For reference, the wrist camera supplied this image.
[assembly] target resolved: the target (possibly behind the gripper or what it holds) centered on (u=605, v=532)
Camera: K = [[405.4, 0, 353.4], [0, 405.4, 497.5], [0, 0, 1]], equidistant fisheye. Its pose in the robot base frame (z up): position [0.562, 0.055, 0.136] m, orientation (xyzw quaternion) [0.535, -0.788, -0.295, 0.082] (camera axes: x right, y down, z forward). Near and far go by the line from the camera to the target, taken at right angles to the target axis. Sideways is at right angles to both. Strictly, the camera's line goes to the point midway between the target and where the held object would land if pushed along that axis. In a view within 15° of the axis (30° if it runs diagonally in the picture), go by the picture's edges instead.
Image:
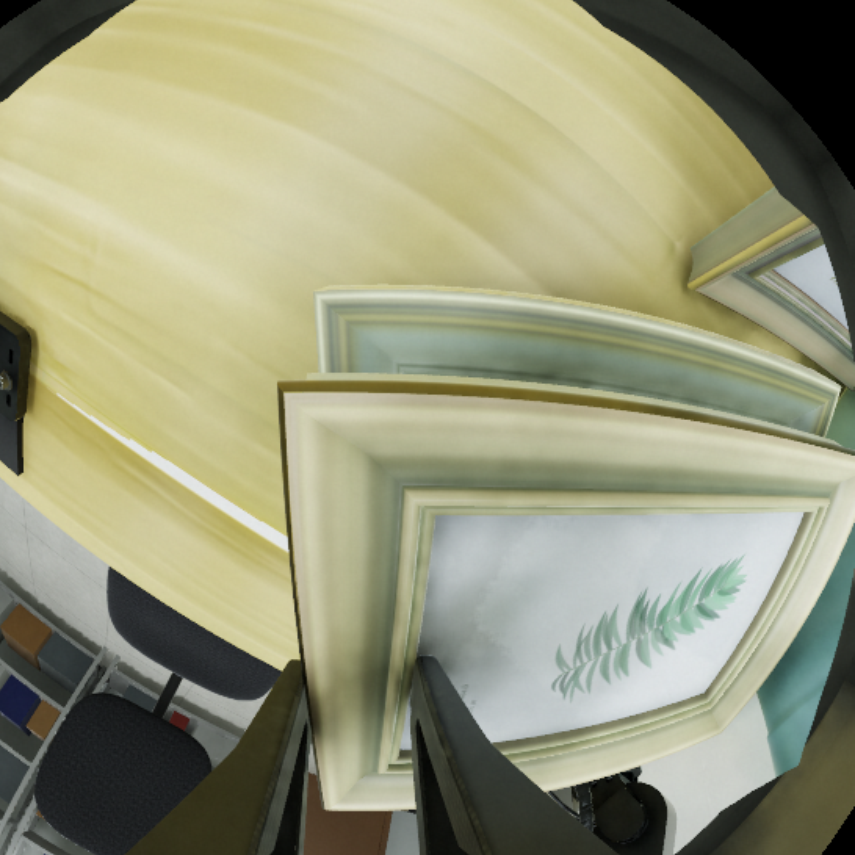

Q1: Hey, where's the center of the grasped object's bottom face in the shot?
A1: (623, 625)
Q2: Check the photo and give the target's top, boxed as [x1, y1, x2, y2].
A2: [310, 290, 843, 649]
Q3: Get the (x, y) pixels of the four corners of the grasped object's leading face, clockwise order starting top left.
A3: (307, 372), (832, 440), (702, 701), (329, 759)
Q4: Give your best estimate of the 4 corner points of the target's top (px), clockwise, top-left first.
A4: (310, 290), (843, 386), (707, 649), (340, 639)
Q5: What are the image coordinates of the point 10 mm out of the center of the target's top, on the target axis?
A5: (614, 551)
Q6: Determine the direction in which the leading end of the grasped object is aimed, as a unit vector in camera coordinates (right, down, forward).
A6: [0.01, -0.44, 0.90]
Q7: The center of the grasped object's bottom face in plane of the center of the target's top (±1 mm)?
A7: no
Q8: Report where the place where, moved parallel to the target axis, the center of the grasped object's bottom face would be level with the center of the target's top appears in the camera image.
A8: (601, 563)
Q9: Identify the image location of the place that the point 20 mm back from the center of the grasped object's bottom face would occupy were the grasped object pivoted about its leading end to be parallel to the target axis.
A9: (638, 678)
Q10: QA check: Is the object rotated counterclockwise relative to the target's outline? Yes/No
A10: No
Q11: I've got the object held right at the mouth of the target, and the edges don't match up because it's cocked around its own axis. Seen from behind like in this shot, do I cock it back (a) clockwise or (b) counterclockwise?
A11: b
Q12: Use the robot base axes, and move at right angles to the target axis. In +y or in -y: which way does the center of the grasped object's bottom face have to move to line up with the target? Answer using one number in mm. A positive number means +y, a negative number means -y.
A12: -2
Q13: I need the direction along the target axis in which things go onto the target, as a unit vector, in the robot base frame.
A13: [0.00, 0.00, -1.00]
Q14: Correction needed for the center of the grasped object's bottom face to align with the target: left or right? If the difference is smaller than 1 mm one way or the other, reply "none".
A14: right
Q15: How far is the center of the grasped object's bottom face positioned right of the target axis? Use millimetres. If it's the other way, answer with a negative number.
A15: -6
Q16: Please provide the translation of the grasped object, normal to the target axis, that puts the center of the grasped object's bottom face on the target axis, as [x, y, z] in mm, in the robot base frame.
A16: [14.4, -2.4, 0.0]
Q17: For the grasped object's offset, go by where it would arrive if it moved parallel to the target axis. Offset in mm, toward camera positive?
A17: -13 mm
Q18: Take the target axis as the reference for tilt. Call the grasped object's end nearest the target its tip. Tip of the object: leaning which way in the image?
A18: Left
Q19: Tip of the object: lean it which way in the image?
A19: Right
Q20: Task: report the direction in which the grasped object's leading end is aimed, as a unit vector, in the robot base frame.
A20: [-0.05, 0.22, -0.97]
